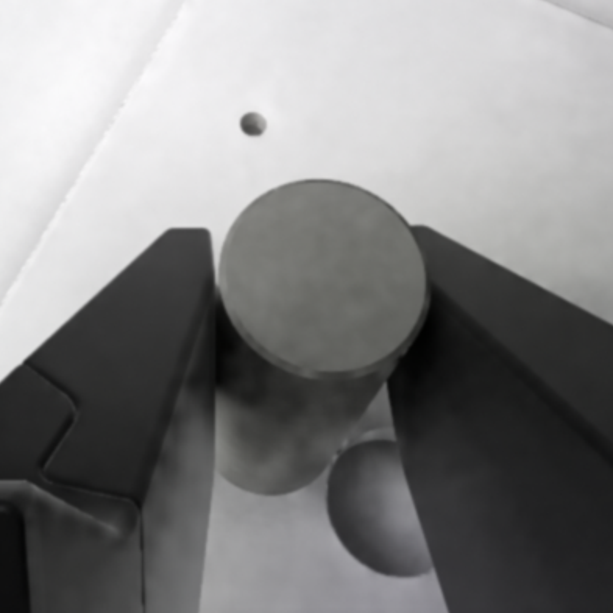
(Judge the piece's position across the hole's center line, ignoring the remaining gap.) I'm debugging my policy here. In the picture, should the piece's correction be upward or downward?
Downward
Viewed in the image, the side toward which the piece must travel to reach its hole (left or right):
Right
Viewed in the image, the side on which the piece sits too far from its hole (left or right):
Left
